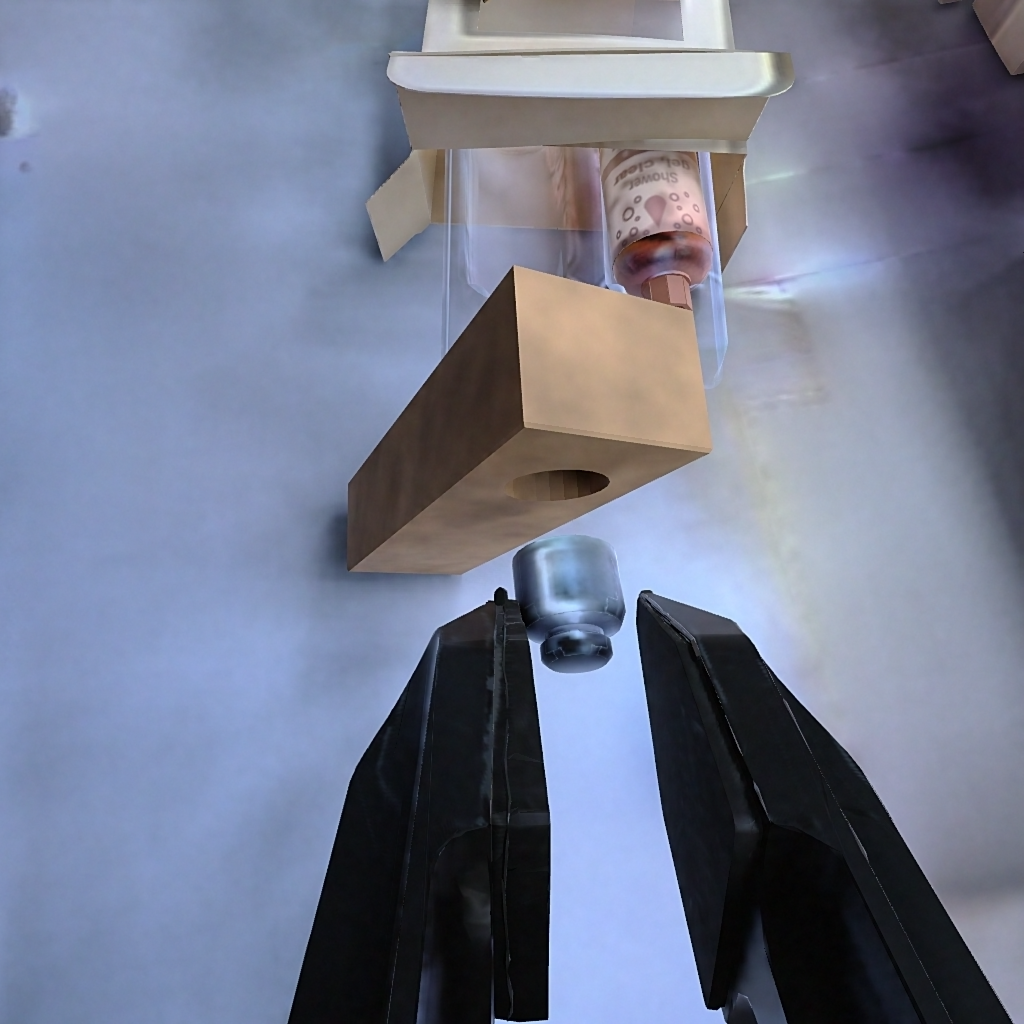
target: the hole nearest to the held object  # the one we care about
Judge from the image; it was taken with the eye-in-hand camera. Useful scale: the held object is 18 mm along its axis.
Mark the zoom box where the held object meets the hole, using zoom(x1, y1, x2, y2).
zoom(370, 360, 710, 700)
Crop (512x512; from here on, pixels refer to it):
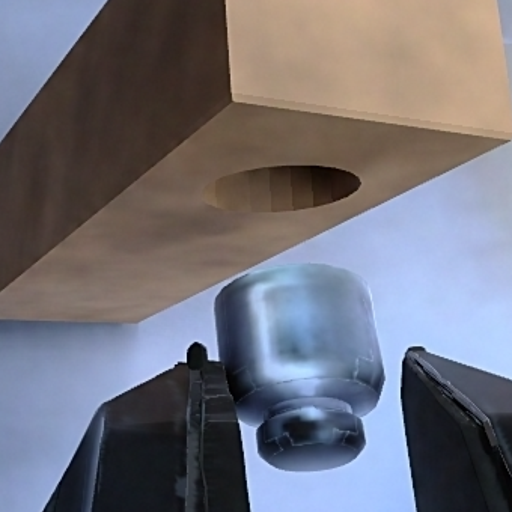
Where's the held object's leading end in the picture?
[291, 299]
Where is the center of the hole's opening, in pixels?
[280, 190]
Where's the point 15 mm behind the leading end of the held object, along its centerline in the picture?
[308, 427]
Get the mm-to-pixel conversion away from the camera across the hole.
2.7
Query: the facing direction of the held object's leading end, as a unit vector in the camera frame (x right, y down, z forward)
[-0.07, -0.84, 0.53]
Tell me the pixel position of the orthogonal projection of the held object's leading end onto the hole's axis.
[288, 296]
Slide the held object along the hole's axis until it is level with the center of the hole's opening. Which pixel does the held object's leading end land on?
[283, 196]
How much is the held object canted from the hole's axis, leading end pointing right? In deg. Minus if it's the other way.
-3
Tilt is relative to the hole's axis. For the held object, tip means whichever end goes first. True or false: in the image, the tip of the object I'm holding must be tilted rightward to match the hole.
True
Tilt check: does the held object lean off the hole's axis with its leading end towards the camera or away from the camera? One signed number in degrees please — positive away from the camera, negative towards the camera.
17
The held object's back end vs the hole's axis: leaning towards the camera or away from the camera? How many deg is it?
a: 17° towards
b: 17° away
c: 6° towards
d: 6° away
a
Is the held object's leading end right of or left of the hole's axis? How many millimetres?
0 mm
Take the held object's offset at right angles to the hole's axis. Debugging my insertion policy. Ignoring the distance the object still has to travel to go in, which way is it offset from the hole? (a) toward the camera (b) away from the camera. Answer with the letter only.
b
